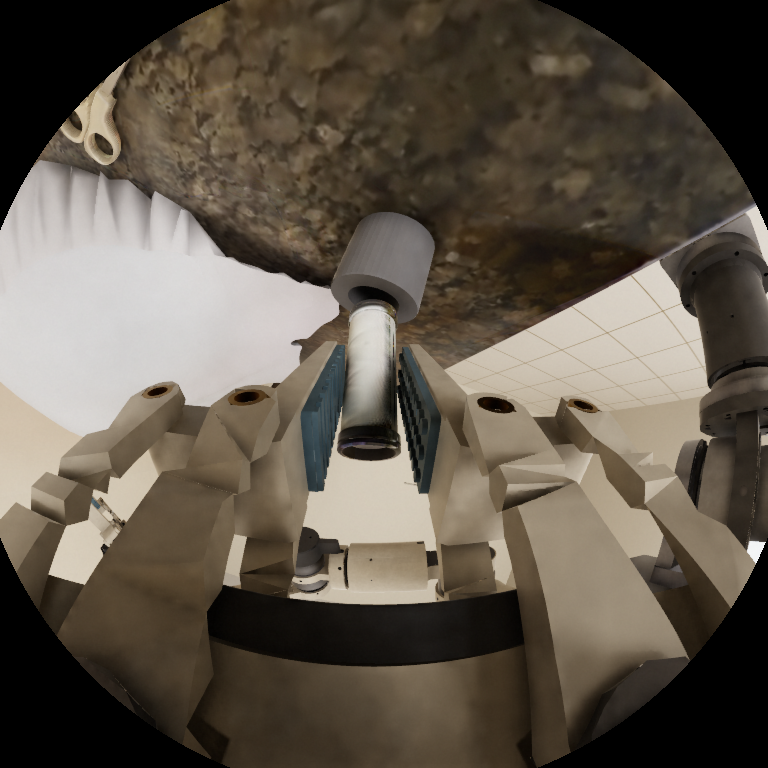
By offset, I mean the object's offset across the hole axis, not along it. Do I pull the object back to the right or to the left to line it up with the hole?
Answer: left
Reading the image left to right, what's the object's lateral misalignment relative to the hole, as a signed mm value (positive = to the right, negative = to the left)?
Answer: +2.0 mm
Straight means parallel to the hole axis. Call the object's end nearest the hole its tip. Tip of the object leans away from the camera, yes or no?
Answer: Yes
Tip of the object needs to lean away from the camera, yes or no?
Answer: No
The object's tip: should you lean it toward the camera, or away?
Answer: toward
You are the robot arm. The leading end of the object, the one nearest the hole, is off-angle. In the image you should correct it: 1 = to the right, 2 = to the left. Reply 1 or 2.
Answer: 1
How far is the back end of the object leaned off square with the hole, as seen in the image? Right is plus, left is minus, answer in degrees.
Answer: 11°
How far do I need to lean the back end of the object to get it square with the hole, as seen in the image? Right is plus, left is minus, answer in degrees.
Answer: -11°
